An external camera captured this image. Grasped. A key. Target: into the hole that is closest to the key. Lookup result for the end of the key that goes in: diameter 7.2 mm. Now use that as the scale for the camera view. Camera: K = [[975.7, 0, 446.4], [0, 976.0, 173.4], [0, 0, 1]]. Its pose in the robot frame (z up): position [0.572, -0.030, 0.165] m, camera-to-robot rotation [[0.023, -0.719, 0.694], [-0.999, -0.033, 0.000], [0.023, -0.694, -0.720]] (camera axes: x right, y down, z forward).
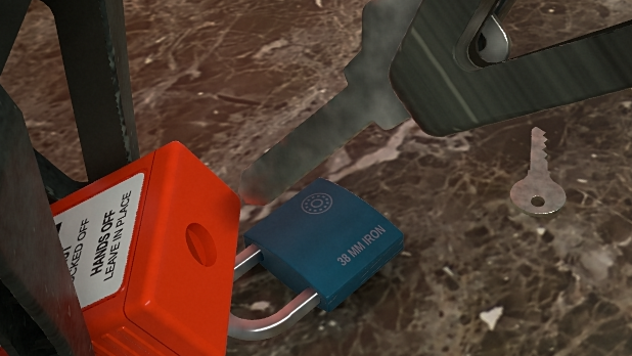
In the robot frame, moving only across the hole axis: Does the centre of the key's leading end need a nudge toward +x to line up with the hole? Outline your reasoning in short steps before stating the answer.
Move toward the bottom of the picture ≈ 4.3 mm, along [-0.60, -0.46, -0.65]
Move further from the camera ≈ -3.6 mm, along [0.79, -0.24, -0.56]
x: 4.3 × -0.6 + -3.6 × 0.79 = -5.4 mm
Final answer: No
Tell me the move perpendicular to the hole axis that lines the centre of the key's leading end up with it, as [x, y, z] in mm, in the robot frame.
[-5.5, -1.1, -0.8]
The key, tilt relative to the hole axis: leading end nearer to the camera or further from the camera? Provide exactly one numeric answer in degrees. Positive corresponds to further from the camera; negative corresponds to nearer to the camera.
+3
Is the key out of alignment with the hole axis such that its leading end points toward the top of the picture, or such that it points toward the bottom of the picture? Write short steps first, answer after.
Leading end at (244, 196)
30 mm back along its center line: (367, 97)
If it were straight, that would be at (388, 127)
The difference has a component of 35.2 px toward the top of the picture
At about 6.02 px/mm, that's 35.2 / 6.02 = 5.8 mm
Its tail end leans asin(5.8 / 30) = 11° that way, so its leading end points toward the bottom of the picture
Final answer: Down
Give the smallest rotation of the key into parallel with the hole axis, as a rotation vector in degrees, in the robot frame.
[11, -1, -4]
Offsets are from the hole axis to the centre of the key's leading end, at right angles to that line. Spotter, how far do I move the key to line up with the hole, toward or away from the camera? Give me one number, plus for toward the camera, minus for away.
+3.6 mm
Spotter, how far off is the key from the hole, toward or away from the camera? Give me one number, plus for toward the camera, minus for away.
-3.6 mm
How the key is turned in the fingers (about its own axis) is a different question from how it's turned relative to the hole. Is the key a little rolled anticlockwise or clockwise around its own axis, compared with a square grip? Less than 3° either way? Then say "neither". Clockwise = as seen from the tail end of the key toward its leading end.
neither
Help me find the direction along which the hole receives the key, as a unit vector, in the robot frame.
[-0.10, 0.85, -0.51]
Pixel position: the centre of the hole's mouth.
(201, 244)
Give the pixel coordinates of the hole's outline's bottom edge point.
(211, 265)
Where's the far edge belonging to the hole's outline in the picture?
(212, 238)
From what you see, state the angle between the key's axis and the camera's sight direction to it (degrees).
60
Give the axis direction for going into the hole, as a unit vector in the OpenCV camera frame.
[-0.87, 0.40, 0.30]
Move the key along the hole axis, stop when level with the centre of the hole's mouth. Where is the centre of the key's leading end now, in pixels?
(200, 218)
